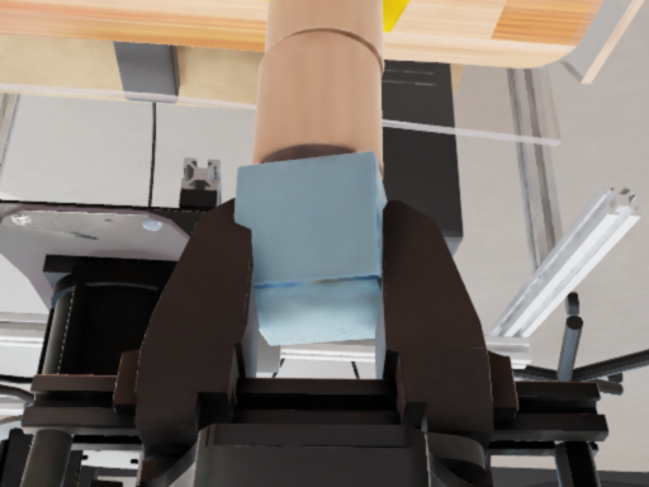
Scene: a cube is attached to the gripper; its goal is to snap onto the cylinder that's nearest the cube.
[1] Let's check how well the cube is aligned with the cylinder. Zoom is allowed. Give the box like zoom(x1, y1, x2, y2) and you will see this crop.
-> zoom(180, 70, 490, 380)
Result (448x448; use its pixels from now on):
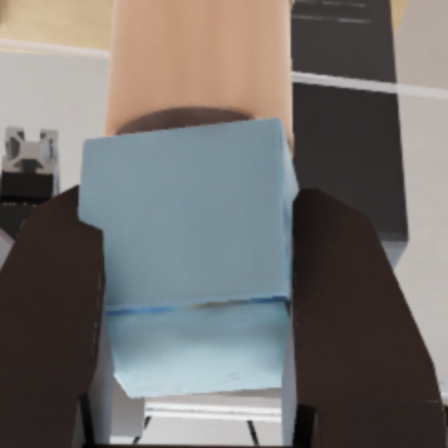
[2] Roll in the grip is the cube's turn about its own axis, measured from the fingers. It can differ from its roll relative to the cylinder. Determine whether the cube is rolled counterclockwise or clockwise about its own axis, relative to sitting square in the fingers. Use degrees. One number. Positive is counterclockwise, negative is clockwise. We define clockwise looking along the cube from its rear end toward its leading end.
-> 12
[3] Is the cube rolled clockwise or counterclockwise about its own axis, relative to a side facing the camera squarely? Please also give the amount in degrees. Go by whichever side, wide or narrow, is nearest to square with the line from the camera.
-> 12 deg counterclockwise
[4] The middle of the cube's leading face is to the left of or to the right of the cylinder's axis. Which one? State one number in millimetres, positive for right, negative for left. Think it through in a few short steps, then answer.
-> Leading end at [201, 182], cylinder at [198, 160]
Gap along the axis ≈ 3.4 mm
Pushed straight on, it lands at [201, 163]
Its miss has a component of 3.5 px right
Scale that way ≈ 6.5 px/mm
Offset = 3.5 / 6.5 = 0.5 mm
Answer: 0.5
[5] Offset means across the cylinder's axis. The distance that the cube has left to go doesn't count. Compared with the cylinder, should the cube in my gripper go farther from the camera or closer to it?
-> It should go closer to the camera.
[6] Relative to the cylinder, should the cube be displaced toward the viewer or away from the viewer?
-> Toward the viewer
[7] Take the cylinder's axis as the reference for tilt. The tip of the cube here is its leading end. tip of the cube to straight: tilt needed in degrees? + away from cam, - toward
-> -2°
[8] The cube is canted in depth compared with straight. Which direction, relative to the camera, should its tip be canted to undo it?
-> Toward the camera
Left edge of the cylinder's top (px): [102, 158]
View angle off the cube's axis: 57 deg
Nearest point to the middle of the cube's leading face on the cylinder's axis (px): [197, 179]
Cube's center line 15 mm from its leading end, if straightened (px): [199, 270]
